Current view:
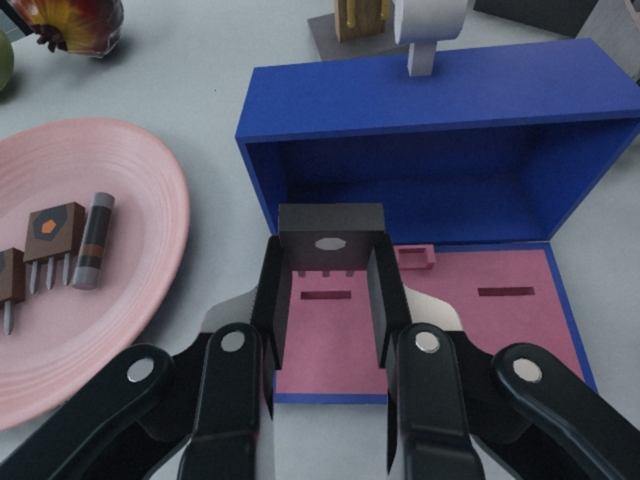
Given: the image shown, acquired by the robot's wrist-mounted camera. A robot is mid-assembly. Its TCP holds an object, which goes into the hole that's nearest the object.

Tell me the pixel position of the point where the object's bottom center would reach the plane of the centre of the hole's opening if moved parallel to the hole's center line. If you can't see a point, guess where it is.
[329, 289]
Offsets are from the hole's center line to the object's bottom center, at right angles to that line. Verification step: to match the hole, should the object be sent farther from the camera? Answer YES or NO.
NO
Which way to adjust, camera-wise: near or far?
Near.
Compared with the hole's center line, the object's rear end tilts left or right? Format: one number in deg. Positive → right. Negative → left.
6
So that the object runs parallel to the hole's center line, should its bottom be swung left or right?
right
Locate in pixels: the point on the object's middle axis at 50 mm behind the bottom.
[330, 223]
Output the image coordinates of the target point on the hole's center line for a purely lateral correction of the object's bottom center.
[321, 282]
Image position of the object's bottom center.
[325, 276]
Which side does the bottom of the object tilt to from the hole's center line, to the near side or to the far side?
far side
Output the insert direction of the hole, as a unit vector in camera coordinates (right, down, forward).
[0.10, 0.42, 0.90]
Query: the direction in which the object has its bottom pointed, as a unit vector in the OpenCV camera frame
[-0.02, 0.41, 0.91]
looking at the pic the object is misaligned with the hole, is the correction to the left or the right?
to the left
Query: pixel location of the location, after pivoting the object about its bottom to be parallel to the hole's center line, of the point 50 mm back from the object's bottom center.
[310, 221]
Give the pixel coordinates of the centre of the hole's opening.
[325, 295]
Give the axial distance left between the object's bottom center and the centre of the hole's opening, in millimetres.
20.5 mm
